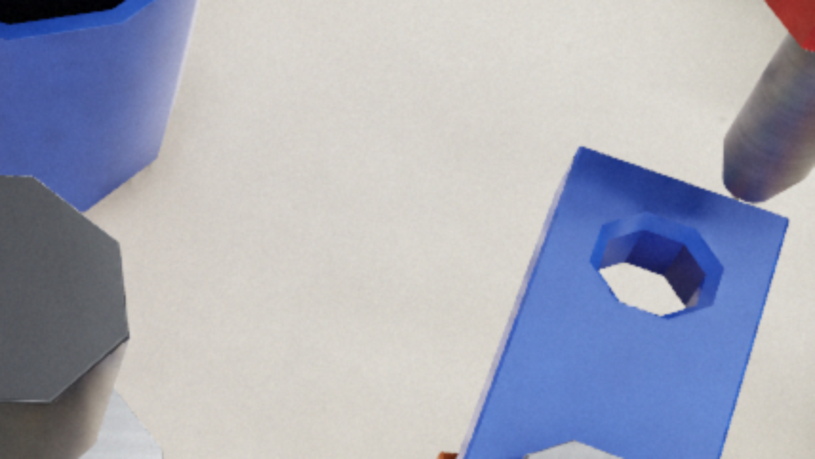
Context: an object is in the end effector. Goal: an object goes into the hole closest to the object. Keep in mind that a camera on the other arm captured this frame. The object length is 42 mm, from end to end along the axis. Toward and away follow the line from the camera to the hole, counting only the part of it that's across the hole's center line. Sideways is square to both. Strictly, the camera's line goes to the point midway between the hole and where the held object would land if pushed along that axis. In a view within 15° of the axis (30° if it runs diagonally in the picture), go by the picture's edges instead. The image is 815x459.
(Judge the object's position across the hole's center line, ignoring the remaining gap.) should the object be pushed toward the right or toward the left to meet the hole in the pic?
toward the left

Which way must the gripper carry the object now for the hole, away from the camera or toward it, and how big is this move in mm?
Toward the camera, 7 mm.

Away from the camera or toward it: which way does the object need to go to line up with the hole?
toward

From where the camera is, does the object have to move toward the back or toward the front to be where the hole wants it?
front
